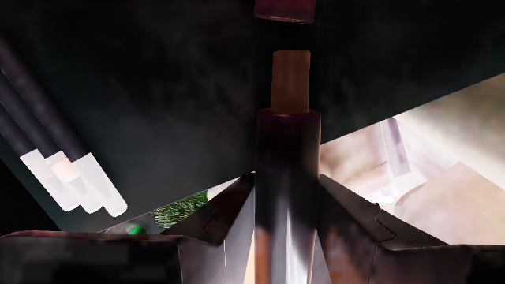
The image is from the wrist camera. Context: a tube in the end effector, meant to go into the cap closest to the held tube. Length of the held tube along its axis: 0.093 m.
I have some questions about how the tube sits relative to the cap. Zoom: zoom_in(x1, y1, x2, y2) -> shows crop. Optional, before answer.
zoom_in(210, 0, 380, 170)
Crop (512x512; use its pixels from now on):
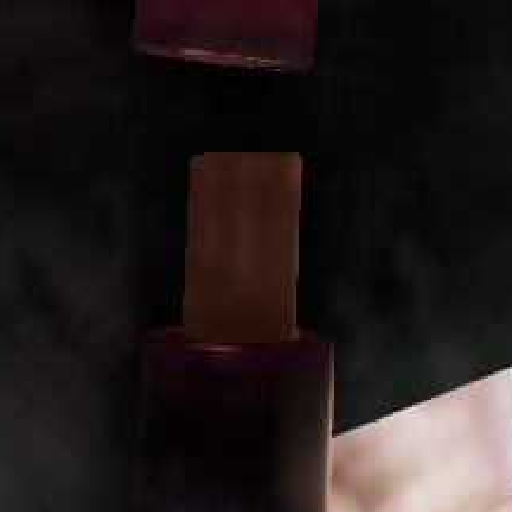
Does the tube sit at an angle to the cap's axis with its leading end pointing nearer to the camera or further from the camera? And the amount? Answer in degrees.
5° further
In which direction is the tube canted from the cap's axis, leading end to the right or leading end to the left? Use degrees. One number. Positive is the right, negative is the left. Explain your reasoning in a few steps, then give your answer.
Leading end at (245, 154)
30 mm back along its center line: (234, 428)
If it were straight, that would be at (204, 419)
The difference has a component of 30.7 px to the right
At about 8.56 px/mm, that's 30.7 / 8.56 = 3.6 mm
Its back end leans asin(3.6 / 30) = 7° that way, so its leading end points to the left
So: -7
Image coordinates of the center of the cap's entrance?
(219, 59)
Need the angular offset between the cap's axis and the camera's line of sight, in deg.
87
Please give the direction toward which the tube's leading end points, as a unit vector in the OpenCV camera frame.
[0.00, -0.96, -0.27]
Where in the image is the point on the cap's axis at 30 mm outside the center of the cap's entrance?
(181, 335)
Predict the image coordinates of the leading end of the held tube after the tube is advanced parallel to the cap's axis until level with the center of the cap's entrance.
(259, 62)
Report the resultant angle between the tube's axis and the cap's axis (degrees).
8
